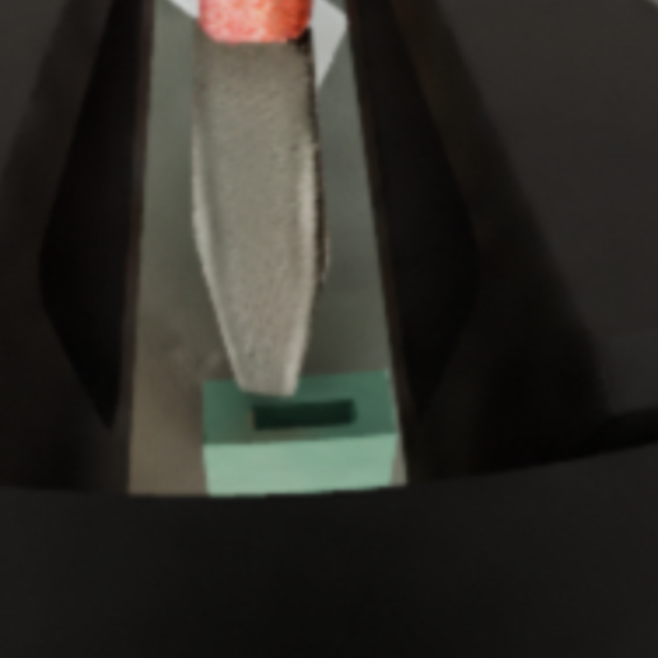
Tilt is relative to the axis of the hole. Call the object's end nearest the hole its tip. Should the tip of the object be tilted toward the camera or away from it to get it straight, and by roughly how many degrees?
Toward the camera, 3.6°
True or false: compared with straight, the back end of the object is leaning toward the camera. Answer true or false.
true
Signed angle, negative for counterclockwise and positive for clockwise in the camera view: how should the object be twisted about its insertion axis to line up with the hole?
-12.7°
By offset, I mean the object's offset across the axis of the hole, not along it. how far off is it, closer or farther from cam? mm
farther, 3.1 mm
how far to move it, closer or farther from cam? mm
closer, 3.1 mm
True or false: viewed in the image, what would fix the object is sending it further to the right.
True
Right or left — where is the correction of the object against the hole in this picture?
Right
